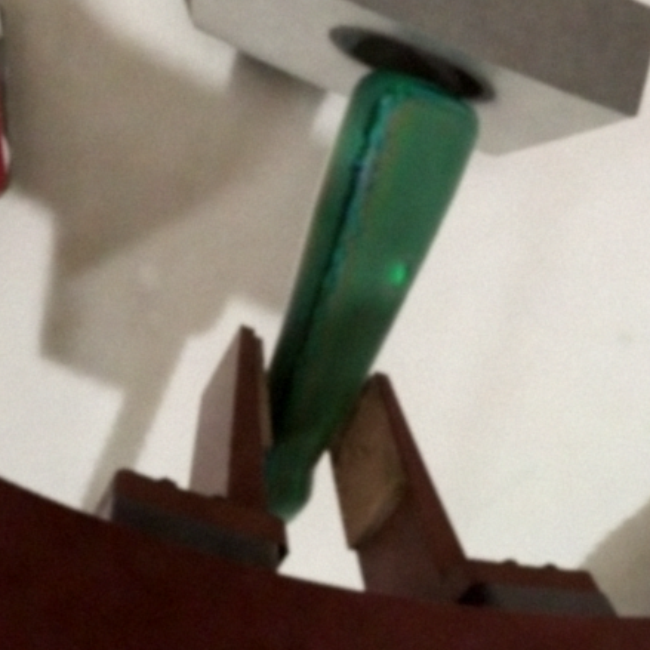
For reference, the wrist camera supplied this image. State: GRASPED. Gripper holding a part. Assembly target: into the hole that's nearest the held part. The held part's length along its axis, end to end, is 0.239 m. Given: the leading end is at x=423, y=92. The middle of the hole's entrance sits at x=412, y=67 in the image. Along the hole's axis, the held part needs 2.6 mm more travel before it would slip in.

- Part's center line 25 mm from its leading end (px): x=386, y=191
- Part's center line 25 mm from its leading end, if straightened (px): x=386, y=190
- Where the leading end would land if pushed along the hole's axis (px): x=427, y=82
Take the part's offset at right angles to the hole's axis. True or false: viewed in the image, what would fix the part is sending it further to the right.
False
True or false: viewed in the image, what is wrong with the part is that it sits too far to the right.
True
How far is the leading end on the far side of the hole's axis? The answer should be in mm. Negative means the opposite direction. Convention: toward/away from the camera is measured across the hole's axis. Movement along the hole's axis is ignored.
8
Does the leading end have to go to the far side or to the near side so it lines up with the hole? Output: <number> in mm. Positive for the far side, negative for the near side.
-8
